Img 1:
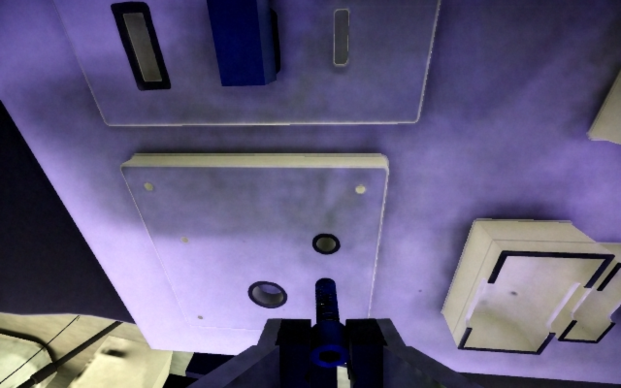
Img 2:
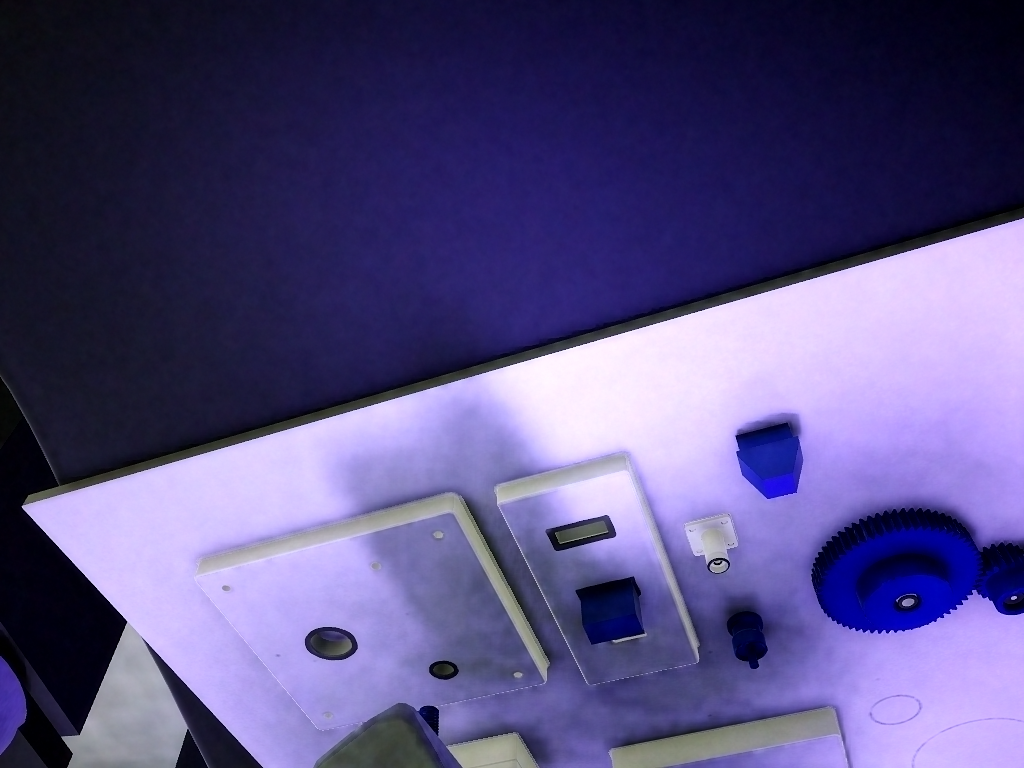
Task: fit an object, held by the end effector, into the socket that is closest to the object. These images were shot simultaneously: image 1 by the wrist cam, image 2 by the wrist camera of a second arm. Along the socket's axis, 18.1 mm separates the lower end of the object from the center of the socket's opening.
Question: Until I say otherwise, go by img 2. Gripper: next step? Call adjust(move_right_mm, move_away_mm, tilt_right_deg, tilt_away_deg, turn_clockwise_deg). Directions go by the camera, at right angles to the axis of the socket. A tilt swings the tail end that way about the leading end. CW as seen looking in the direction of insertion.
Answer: adjust(4.7, -2.4, -2, -4, 0)
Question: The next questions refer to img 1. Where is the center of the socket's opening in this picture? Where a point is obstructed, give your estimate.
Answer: [326, 244]
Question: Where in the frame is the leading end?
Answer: [325, 283]
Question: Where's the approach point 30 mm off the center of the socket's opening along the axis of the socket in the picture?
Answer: [323, 300]
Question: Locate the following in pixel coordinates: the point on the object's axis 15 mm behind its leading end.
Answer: [327, 317]
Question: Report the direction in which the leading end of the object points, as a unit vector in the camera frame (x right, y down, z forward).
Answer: [0.00, -0.49, 0.87]
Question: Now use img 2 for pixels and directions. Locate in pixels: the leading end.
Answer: [429, 710]
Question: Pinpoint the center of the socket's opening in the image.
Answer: [443, 670]
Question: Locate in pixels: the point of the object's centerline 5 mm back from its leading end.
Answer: [428, 721]
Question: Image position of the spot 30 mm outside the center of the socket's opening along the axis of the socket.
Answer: [439, 733]
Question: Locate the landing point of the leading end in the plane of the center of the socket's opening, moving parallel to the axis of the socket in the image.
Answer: [432, 673]
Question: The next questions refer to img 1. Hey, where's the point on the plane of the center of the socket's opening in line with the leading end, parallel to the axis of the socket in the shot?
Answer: [326, 253]
